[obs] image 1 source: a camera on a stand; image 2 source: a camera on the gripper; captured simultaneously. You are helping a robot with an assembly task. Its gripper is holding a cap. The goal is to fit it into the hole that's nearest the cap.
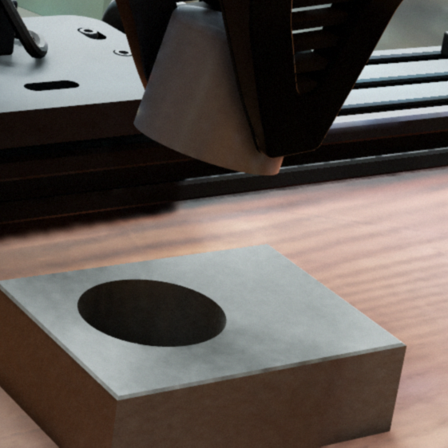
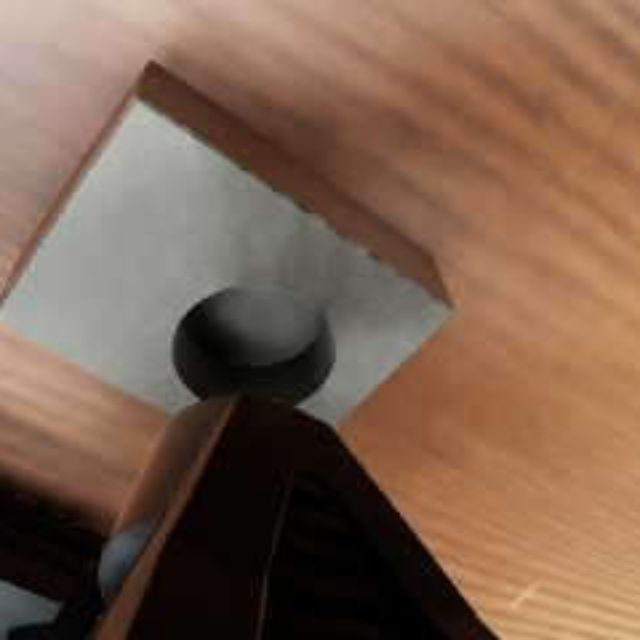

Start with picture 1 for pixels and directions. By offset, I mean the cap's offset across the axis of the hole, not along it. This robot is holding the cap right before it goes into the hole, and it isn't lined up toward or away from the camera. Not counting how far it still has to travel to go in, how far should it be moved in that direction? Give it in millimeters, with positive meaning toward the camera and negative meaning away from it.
-2 mm

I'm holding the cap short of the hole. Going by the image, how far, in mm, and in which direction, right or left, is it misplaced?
7 mm, right

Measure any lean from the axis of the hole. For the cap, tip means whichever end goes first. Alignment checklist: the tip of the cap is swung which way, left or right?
left

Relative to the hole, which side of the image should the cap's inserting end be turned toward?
Right

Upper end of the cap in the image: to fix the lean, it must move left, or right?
left

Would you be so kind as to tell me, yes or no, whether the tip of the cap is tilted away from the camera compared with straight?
No
